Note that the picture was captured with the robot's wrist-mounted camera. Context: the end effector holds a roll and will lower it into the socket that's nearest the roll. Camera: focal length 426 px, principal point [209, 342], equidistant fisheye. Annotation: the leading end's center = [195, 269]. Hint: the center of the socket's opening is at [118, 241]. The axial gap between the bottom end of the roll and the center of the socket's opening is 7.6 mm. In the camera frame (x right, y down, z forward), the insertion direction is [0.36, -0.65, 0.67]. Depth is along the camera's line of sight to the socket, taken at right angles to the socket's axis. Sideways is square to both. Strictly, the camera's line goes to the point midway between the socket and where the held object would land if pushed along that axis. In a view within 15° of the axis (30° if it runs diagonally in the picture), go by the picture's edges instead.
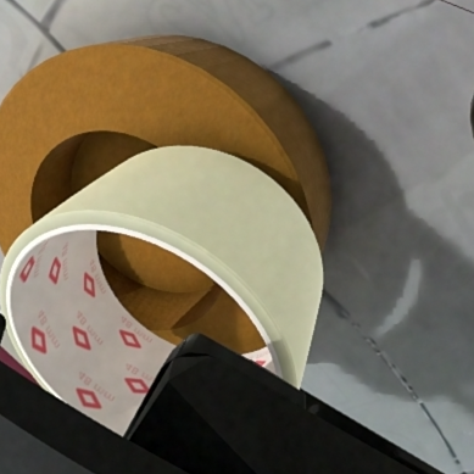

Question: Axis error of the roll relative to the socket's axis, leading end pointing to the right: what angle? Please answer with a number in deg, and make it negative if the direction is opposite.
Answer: -1
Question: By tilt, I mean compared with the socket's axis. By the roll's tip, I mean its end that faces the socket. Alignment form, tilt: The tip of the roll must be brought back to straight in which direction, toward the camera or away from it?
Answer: The tip must be brought back 3° toward the camera.
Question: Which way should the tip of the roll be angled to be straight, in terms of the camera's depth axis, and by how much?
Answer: Toward the camera, 3°
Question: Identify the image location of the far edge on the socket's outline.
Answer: [77, 297]
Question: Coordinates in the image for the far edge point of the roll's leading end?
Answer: [133, 327]
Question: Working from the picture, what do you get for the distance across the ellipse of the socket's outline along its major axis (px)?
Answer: 224 px
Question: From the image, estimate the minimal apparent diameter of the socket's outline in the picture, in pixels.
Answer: 167 px
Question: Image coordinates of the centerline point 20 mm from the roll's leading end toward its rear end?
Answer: [171, 303]
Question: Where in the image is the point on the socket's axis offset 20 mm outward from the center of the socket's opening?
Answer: [89, 269]
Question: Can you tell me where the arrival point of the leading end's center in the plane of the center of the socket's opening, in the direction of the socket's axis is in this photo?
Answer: [203, 257]
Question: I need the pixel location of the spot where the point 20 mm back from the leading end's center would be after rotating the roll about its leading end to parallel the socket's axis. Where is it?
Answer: [169, 304]
